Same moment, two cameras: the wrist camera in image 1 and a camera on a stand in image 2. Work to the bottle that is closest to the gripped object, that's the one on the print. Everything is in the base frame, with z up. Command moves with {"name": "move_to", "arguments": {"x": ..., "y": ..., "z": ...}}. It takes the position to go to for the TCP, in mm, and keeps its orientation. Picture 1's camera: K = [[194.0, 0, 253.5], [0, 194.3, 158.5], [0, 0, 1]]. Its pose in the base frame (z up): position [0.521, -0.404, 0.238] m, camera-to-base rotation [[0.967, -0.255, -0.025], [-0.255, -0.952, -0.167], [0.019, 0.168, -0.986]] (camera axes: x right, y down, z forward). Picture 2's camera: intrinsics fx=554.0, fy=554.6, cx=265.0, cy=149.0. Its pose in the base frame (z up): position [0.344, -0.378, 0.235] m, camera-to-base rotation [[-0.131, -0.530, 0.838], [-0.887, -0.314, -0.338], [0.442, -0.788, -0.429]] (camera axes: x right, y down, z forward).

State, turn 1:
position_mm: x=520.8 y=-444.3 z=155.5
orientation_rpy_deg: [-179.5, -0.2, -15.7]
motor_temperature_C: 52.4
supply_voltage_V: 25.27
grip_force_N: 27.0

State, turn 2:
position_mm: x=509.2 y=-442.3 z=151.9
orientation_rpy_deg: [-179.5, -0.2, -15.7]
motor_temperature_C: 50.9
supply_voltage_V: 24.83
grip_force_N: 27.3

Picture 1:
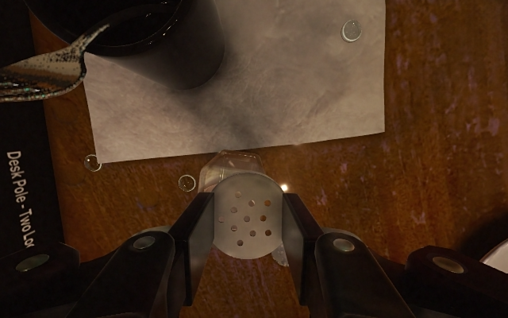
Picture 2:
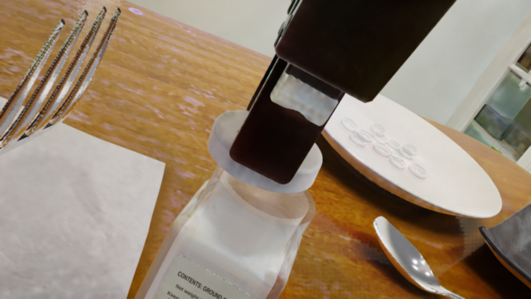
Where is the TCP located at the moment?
x=509.2 y=-442.3 z=151.9

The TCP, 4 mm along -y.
{"name": "move_to", "arguments": {"x": 509.2, "y": -446.3, "z": 151.9}}

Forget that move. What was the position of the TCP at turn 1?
x=520.8 y=-444.3 z=155.5
